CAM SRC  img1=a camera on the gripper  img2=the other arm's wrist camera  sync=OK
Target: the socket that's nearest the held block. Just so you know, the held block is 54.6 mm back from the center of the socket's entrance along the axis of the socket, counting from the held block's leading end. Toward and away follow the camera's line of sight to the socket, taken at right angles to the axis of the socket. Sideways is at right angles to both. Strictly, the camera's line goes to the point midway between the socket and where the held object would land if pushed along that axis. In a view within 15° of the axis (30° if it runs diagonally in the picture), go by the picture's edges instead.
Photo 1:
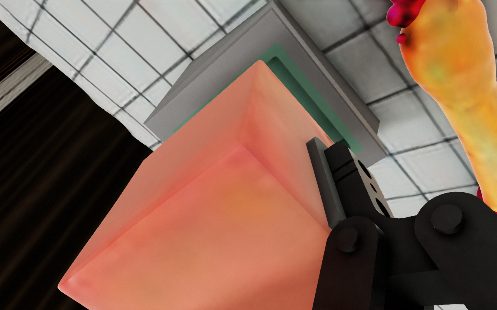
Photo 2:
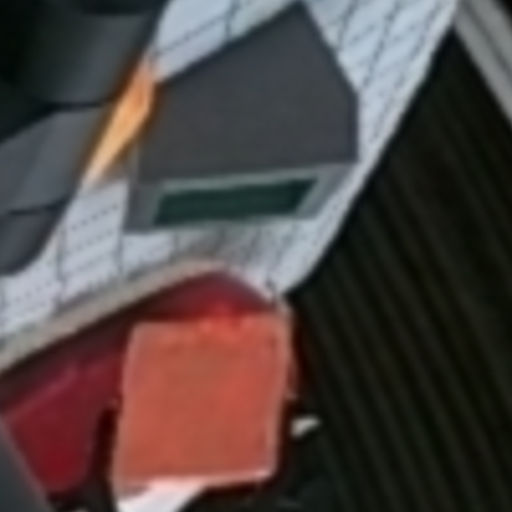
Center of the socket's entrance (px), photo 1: (267, 140)
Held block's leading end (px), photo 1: (253, 170)
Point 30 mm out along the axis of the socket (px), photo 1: (265, 167)
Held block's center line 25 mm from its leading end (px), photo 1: (248, 205)
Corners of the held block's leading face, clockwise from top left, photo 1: (141, 161), (260, 57), (367, 179), (247, 252)
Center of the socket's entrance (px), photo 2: (233, 203)
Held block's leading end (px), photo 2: (207, 329)
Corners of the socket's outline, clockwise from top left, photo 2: (163, 192), (320, 176), (295, 213), (152, 225)
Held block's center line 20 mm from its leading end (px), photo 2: (202, 373)
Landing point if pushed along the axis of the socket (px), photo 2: (219, 210)
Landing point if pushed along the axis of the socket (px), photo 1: (259, 119)

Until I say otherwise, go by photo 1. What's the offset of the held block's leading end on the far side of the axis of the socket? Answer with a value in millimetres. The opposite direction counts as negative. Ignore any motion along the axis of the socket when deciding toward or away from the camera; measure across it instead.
-12.6

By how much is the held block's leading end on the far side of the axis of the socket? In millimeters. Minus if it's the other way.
-12.6

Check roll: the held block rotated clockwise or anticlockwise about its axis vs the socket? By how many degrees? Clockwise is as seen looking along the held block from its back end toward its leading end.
1 deg anticlockwise
